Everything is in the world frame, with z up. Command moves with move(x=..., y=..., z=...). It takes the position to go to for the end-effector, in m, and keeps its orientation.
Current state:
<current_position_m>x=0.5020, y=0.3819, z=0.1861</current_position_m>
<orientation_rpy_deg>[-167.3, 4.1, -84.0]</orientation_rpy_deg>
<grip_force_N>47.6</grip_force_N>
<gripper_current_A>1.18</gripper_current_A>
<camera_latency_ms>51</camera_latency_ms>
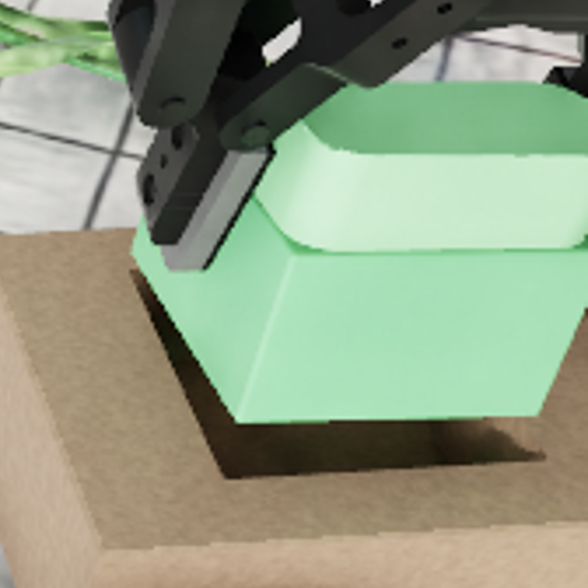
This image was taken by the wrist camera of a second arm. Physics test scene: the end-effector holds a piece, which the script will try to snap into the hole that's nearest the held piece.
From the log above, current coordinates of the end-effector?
x=0.5020, y=0.3819, z=0.1861
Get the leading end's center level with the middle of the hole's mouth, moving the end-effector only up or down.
move(x=0.5020, y=0.3819, z=0.1733)
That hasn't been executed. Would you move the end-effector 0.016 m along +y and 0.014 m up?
move(x=0.5020, y=0.3979, z=0.2001)
